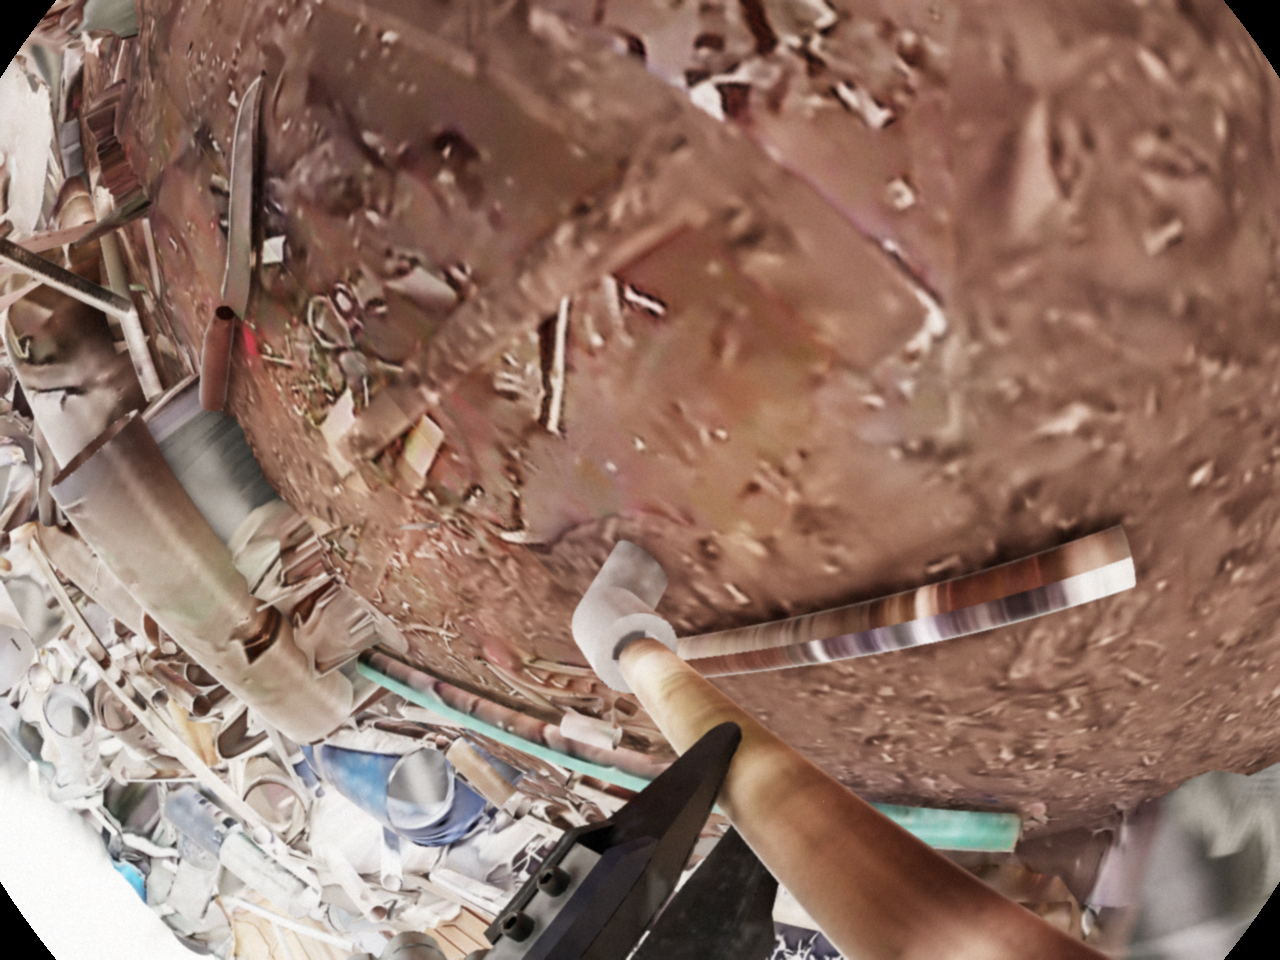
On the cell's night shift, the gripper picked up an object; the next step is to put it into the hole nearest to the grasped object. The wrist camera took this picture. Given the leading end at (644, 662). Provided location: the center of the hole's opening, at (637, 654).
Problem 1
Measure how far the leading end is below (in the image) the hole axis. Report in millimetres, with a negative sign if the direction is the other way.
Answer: -2
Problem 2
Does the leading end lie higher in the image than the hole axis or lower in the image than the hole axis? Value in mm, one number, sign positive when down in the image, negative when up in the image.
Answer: -2
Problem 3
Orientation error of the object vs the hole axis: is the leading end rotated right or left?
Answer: Right
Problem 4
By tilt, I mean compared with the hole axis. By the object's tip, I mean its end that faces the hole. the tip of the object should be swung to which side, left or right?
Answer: left
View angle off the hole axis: 30°
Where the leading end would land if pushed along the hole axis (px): (633, 650)
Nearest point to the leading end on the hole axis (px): (648, 666)
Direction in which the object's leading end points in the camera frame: [-0.23, 0.07, 0.97]
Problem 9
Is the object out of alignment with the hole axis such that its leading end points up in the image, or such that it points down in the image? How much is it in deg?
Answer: Down, 8°
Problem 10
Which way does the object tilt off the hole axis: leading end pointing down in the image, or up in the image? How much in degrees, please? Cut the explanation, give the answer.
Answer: Down, 8°
